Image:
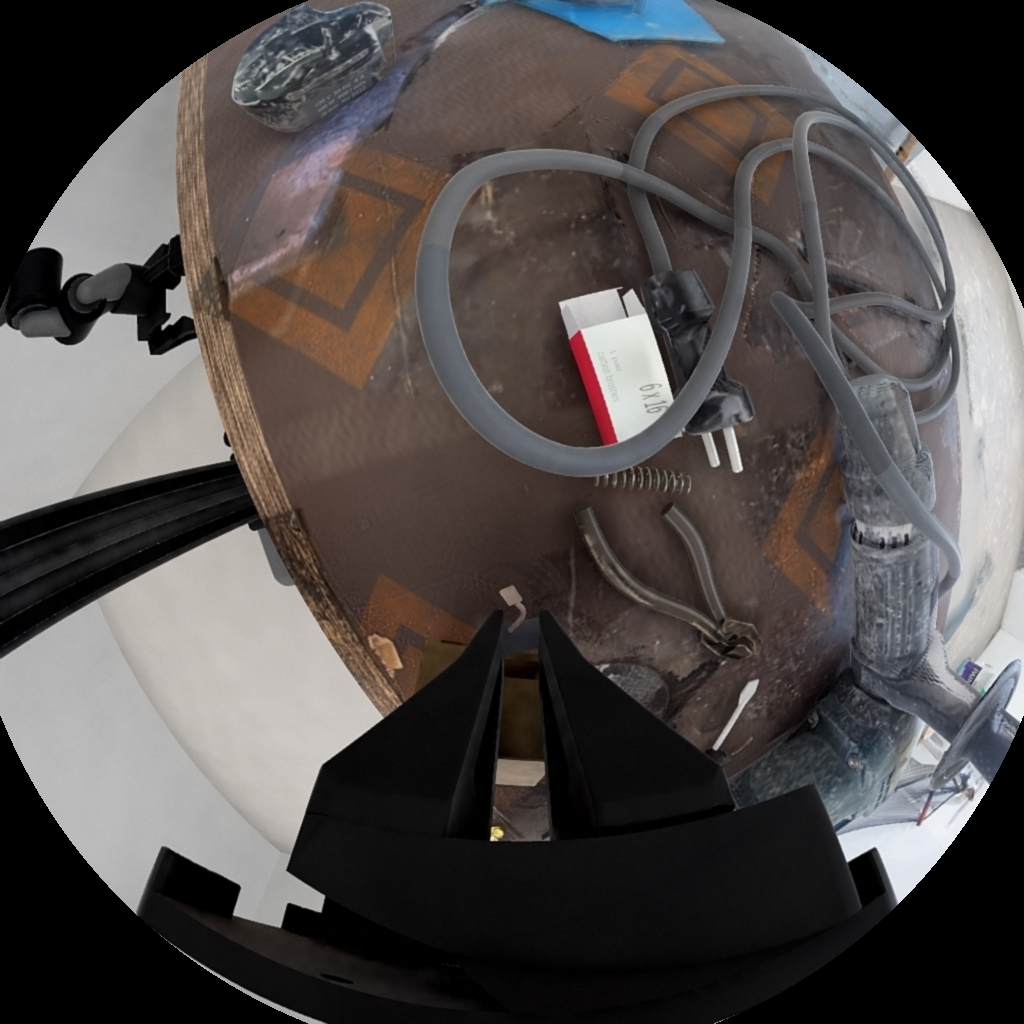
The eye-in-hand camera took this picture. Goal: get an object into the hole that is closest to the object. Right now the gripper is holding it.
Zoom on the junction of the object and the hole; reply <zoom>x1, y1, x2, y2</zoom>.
<zoom>450, 570, 600, 720</zoom>
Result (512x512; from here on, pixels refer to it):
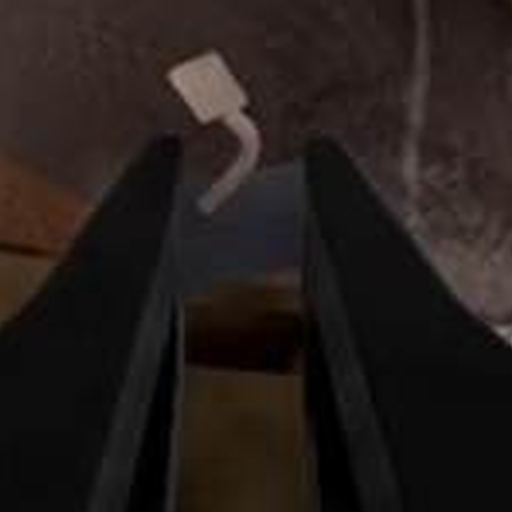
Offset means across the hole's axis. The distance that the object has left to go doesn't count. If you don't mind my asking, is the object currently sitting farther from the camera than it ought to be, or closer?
closer
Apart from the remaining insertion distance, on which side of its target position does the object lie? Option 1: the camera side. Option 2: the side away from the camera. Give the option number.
1
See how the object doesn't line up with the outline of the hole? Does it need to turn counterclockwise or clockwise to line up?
clockwise
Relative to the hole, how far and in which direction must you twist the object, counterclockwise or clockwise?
Twist it 14° clockwise.
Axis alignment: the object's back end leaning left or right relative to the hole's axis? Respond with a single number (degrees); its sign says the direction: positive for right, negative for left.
-9
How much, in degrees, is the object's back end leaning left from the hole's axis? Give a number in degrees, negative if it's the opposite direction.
+9
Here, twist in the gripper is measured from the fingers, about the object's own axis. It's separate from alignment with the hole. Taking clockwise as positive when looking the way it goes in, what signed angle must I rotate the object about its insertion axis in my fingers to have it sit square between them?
12°
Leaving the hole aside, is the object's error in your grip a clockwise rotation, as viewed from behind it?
No
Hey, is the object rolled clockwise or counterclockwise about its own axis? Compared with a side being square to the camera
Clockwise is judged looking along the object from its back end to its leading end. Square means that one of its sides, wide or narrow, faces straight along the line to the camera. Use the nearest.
counterclockwise
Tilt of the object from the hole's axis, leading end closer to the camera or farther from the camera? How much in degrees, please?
farther, 6 deg
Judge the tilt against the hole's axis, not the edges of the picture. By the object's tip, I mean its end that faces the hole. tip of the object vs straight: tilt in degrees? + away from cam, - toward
+6°
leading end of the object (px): x=242, y=257
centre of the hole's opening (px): x=237, y=338
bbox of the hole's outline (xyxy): [159, 299, 311, 376]
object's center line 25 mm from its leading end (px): x=234, y=90
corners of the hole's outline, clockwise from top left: x=164, y=299, x=311, y=313, x=311, y=376, x=159, y=362
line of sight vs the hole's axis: 32 deg
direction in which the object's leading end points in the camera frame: [0.04, 0.78, 0.63]
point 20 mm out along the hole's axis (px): x=271, y=226
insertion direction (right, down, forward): [-0.14, 0.80, 0.58]
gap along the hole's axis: 15 mm
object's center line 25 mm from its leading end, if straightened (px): x=292, y=78
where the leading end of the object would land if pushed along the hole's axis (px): x=219, y=339
